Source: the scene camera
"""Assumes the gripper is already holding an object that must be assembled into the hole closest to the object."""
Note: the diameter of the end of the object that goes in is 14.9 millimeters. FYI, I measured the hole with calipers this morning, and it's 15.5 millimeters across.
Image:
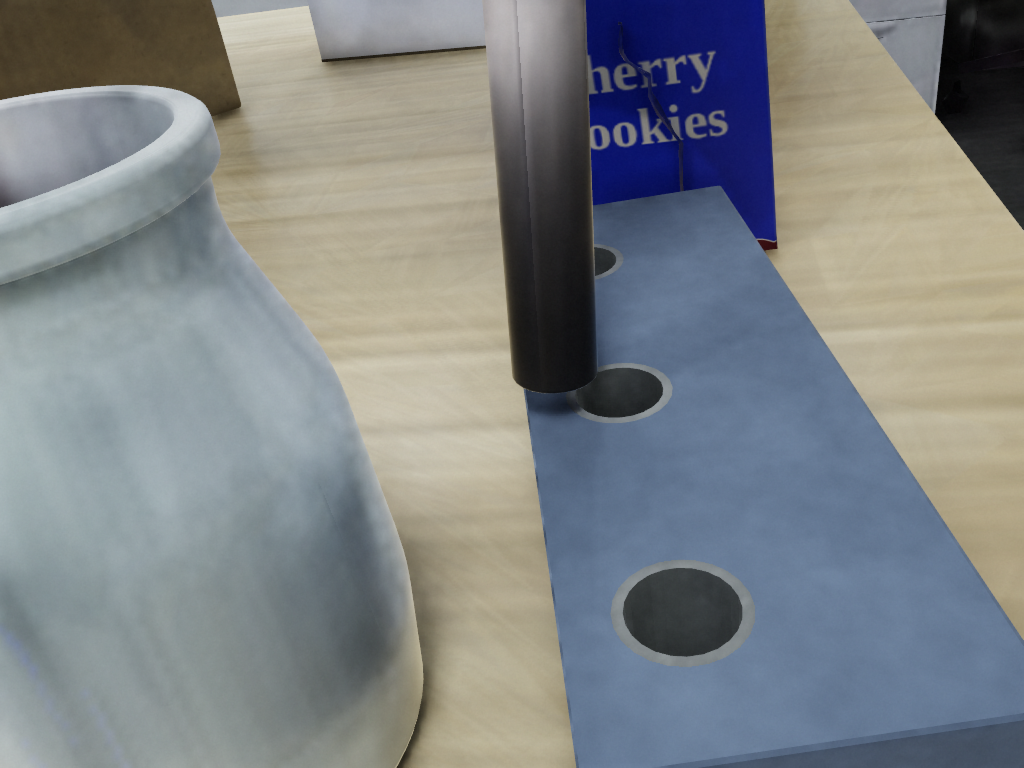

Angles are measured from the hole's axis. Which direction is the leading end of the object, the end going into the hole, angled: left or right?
left
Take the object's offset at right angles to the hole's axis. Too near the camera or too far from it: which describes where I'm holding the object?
Too near the camera.
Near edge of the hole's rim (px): [623, 417]
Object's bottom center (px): [555, 374]
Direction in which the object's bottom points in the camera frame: [0.07, 0.89, 0.46]
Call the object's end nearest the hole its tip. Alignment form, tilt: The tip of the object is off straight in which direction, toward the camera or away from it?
The tip is off straight by 6° toward the camera.
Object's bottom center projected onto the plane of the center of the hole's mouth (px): [559, 403]
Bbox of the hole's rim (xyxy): [575, 367, 663, 417]
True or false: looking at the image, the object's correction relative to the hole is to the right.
True
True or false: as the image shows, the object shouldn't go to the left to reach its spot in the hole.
True
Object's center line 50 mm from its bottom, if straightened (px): [515, 89]
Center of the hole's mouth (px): [618, 391]
